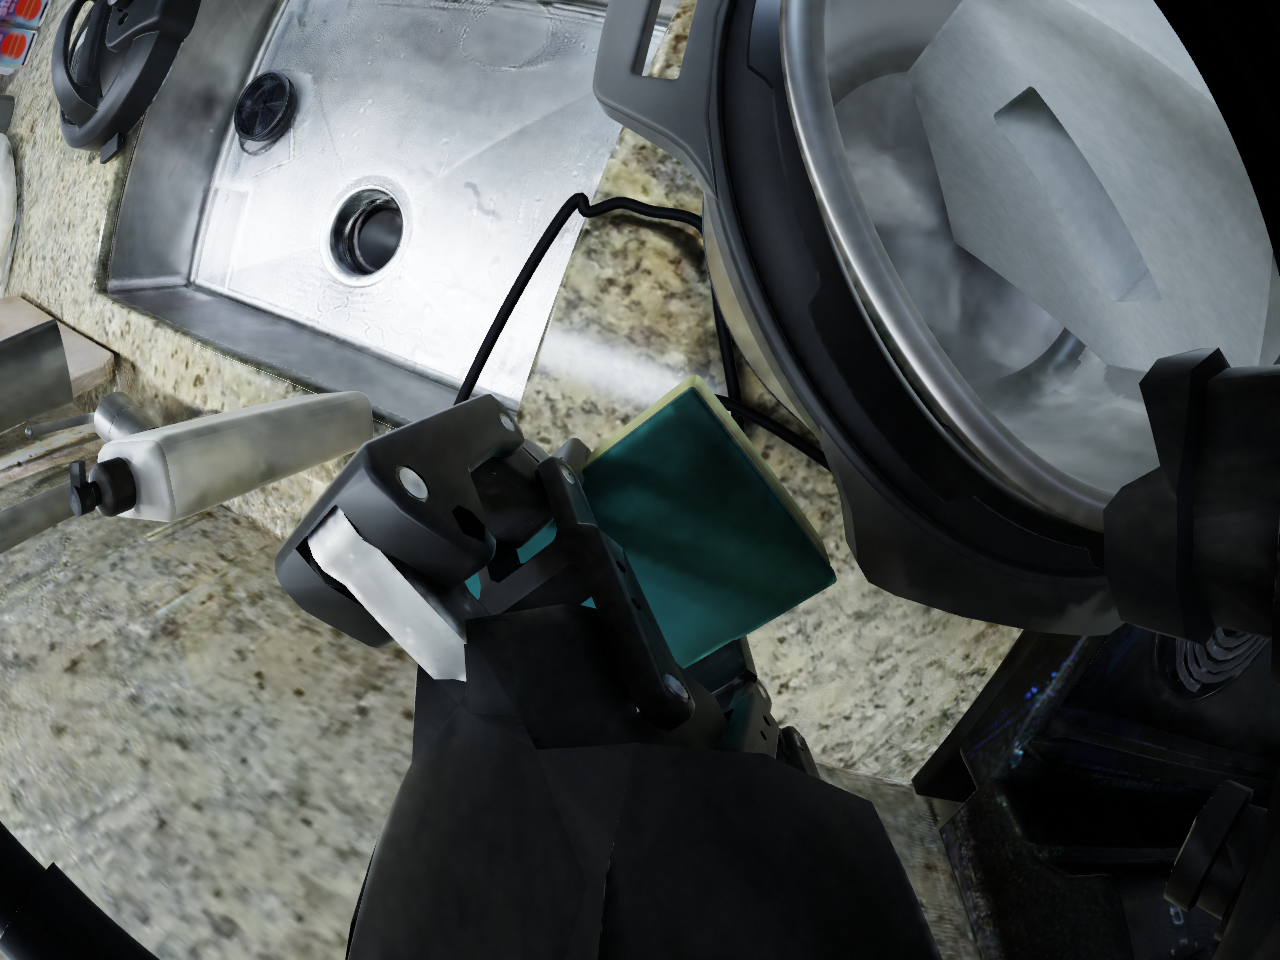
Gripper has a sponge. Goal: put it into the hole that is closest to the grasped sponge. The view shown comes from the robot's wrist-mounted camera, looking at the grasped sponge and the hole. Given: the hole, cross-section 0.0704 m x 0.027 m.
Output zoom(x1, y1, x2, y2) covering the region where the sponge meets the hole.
zoom(490, 0, 1280, 790)
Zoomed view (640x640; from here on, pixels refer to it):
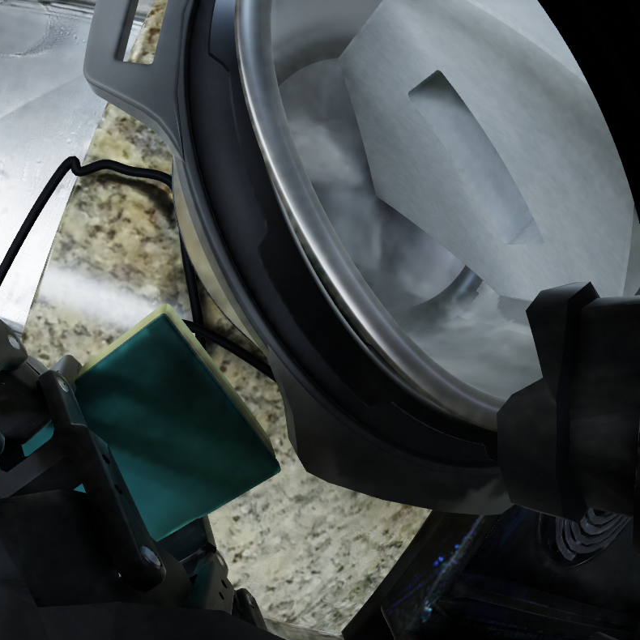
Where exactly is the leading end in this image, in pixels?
[226, 383]
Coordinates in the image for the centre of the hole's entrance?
[479, 163]
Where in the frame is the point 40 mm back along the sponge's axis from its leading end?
[137, 444]
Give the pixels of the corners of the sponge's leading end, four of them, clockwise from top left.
[167, 298], [273, 437], [284, 472], [163, 315]
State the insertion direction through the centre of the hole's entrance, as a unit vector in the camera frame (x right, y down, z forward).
[0.74, -0.61, -0.27]
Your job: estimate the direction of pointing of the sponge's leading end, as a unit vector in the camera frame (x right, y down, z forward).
[0.76, -0.56, -0.34]
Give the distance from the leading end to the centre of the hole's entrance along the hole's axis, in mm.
126 mm
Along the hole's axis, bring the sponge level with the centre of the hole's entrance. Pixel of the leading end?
[473, 174]
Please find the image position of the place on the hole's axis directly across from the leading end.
[222, 381]
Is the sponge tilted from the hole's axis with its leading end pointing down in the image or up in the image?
Down
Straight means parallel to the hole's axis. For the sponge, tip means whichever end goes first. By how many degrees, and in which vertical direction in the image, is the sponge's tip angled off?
4° down
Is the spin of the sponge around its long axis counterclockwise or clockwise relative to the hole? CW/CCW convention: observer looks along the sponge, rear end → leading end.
Clockwise
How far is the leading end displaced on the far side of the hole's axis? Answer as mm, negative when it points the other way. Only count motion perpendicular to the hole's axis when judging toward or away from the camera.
8
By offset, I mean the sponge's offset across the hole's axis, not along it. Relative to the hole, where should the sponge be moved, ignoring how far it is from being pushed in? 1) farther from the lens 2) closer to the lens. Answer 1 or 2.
2
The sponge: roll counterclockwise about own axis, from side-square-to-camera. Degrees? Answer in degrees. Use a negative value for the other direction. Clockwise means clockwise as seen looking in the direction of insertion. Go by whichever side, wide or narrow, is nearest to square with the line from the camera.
-21
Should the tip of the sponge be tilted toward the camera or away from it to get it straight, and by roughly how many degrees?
Away from the camera, 4°
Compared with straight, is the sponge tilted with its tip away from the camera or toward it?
It's tilted with its tip toward the camera.
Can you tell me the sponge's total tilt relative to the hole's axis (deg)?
5 deg
